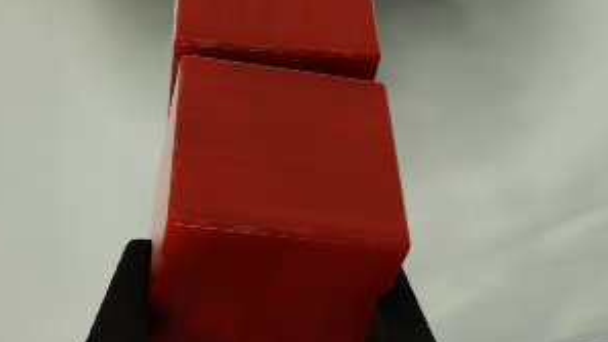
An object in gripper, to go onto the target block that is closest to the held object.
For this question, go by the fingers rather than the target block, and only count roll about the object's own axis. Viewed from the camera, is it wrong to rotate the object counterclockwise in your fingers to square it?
No
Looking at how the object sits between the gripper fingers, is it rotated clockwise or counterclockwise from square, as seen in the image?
Clockwise
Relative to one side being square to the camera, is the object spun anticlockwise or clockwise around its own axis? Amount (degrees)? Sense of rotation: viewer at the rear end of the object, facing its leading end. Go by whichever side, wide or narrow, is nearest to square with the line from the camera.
clockwise, 12 degrees
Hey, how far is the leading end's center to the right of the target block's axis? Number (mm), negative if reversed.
-0.3
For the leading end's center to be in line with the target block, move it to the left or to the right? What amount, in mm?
right, 0.3 mm
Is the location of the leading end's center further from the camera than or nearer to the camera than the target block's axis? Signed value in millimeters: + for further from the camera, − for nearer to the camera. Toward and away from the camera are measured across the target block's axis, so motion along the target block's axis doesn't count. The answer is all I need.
1.6
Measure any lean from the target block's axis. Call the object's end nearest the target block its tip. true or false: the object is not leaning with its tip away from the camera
false
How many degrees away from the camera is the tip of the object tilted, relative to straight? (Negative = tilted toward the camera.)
3°
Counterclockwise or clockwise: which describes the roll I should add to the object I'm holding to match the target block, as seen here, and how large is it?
Counterclockwise, 4°.
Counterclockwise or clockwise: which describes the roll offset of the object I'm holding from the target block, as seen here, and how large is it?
Clockwise, 4°.
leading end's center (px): [265, 137]
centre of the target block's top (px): [266, 118]
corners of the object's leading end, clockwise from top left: [181, 50], [388, 79], [336, 210], [153, 189]
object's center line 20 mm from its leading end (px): [267, 239]
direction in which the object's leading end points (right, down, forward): [-0.04, -0.65, 0.76]
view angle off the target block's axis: 48 degrees
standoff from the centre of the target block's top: 2.6 mm
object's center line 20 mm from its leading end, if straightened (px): [268, 243]
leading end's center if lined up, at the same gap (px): [267, 130]
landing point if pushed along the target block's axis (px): [265, 125]
